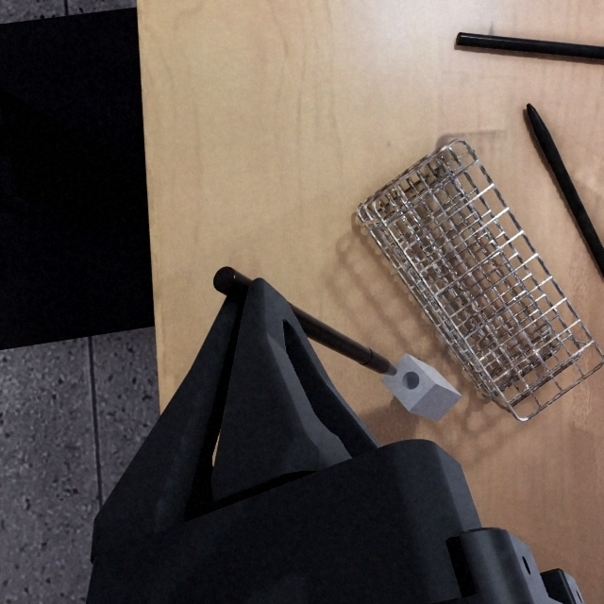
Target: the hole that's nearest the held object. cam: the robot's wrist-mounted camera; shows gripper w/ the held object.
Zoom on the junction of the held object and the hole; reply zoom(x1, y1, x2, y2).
zoom(330, 340, 430, 440)
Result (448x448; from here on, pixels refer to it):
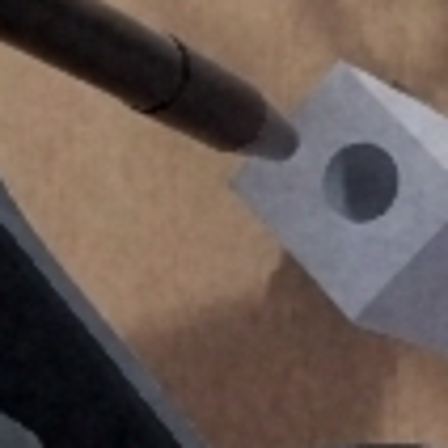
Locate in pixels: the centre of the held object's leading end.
(292, 148)
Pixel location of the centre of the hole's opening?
(360, 182)
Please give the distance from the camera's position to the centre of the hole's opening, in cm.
29.5 cm
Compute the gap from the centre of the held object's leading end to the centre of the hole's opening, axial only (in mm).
21 mm
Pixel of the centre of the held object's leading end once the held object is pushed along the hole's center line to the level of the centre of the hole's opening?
(364, 181)
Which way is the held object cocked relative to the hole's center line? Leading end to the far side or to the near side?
Far side
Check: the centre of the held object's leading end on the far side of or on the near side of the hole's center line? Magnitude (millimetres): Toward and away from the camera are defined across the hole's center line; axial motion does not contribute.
0 mm
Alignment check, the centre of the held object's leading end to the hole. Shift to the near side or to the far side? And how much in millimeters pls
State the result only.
0 mm
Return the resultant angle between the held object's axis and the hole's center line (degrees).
5°
